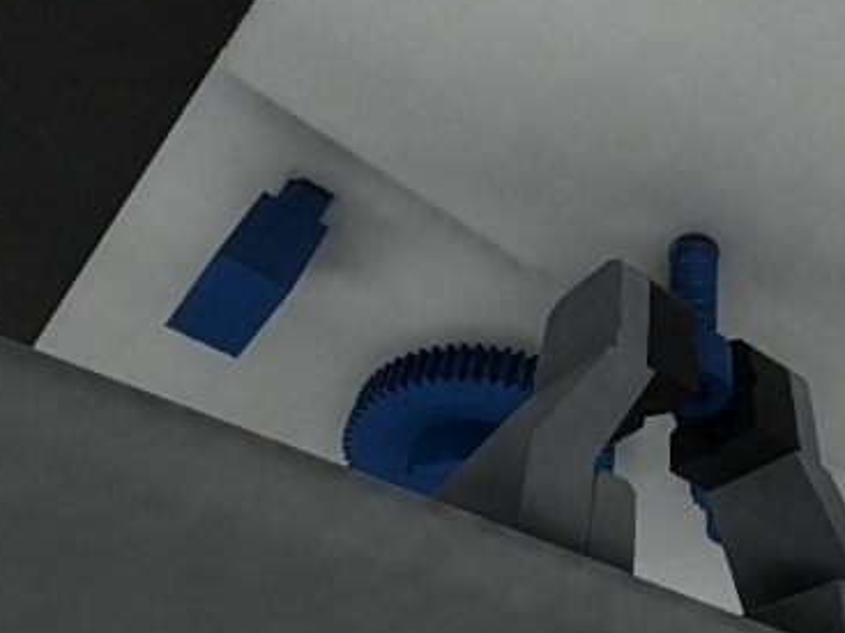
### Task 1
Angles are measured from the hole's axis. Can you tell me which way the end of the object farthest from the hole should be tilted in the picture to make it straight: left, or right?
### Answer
Right

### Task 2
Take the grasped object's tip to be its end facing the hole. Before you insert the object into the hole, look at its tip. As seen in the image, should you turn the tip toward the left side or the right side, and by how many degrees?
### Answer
The left side, 4 degrees

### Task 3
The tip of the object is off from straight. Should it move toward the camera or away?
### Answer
away
